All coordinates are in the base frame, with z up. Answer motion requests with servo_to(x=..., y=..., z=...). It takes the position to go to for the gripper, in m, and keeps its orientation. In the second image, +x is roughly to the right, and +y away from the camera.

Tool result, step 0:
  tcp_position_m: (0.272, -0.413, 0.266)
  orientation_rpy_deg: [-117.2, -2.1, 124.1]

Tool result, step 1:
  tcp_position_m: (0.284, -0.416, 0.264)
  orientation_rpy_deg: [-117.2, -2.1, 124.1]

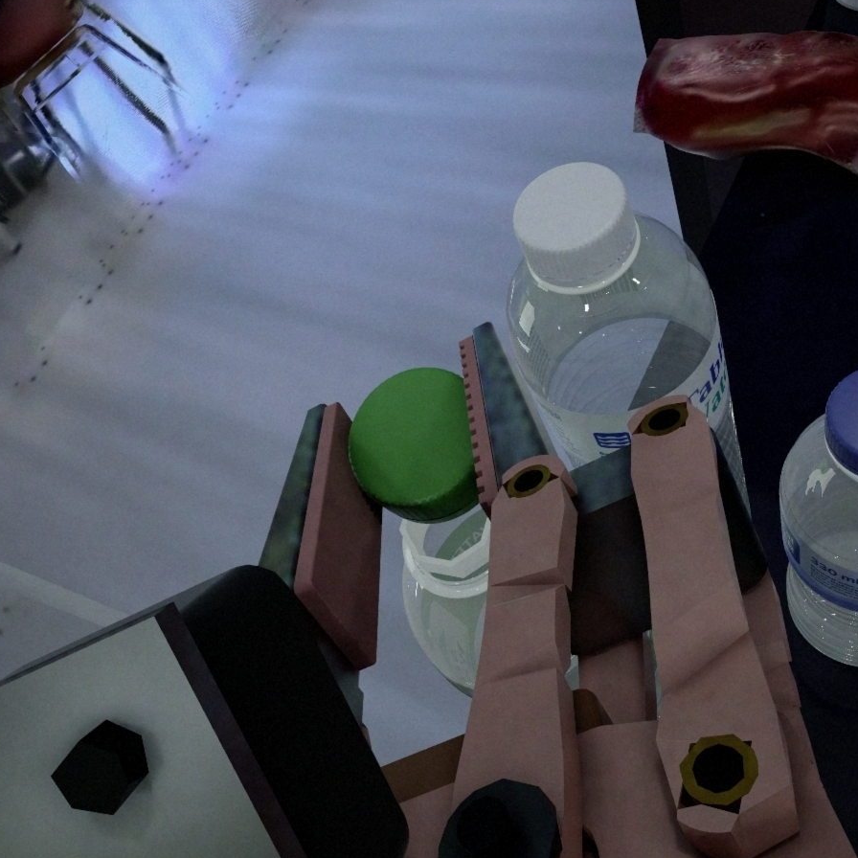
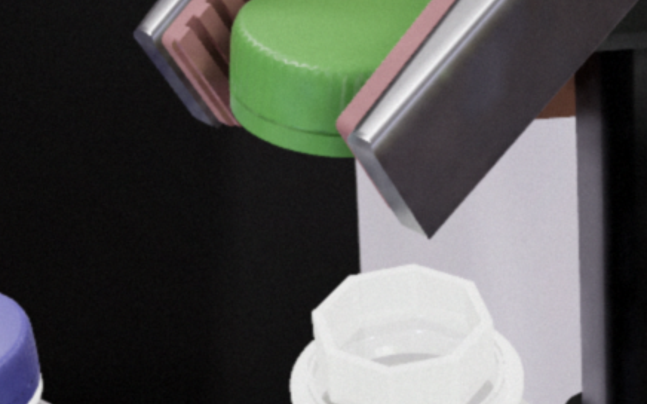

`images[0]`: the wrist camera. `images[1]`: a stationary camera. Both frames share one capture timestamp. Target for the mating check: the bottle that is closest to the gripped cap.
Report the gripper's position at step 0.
(0.272, -0.413, 0.266)

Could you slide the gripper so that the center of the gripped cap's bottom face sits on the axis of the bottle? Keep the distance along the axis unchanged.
servo_to(x=0.288, y=-0.424, z=0.264)
